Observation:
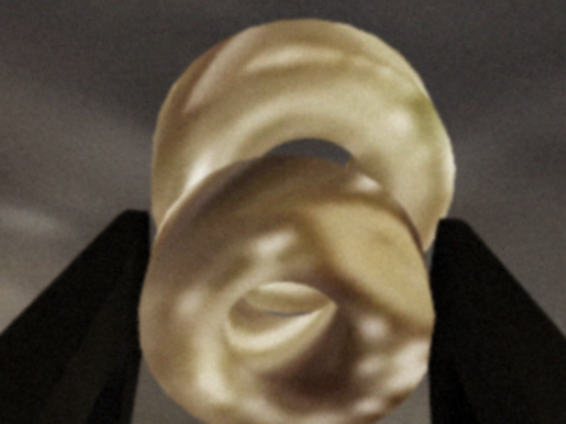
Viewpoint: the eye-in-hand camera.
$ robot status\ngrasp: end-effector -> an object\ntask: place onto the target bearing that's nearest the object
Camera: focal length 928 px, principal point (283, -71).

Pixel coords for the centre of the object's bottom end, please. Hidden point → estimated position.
(288, 271)
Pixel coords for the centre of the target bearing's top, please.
(305, 190)
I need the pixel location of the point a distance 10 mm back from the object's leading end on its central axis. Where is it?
(285, 332)
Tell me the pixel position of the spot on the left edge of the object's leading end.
(154, 285)
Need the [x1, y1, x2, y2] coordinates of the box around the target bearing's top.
[151, 53, 452, 313]
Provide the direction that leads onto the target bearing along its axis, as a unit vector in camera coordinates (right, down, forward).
[-0.10, -0.34, 0.93]
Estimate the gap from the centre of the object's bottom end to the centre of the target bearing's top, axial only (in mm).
9
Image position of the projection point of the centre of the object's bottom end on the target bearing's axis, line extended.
(313, 232)
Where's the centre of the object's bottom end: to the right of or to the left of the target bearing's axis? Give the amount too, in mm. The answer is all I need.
4 mm left
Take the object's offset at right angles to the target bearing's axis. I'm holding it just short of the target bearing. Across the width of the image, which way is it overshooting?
To the left.
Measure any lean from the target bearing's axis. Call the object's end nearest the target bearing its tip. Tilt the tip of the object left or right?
Left
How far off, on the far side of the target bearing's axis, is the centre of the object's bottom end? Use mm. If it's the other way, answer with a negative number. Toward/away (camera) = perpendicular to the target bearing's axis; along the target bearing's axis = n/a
5
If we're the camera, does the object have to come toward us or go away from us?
toward us
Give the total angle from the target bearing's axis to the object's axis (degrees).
8
